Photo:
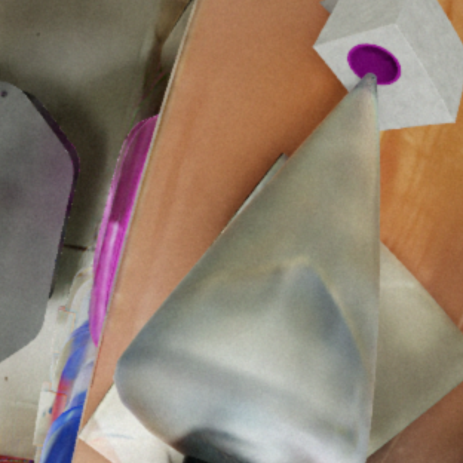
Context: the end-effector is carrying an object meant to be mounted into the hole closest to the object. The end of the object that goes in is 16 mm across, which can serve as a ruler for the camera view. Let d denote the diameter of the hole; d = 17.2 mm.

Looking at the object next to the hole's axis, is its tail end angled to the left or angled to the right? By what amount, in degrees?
right, 1°
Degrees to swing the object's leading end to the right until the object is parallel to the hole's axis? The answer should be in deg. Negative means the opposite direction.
1
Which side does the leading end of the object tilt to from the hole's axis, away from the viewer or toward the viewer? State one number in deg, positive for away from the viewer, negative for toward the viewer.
1
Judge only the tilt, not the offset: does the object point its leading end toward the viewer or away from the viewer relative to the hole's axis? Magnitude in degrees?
away, 1°
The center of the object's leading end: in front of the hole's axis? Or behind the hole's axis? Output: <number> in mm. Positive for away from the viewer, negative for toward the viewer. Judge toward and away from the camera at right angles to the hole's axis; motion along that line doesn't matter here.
2
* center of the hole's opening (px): (374, 64)
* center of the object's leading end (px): (372, 74)
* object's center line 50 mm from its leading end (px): (340, 160)
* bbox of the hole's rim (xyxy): [350, 46, 397, 82]
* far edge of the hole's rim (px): (367, 79)
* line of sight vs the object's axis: 38°
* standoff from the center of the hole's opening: 4 mm
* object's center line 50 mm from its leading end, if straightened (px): (335, 160)
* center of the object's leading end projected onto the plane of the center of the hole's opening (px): (374, 69)
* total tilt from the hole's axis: 2°
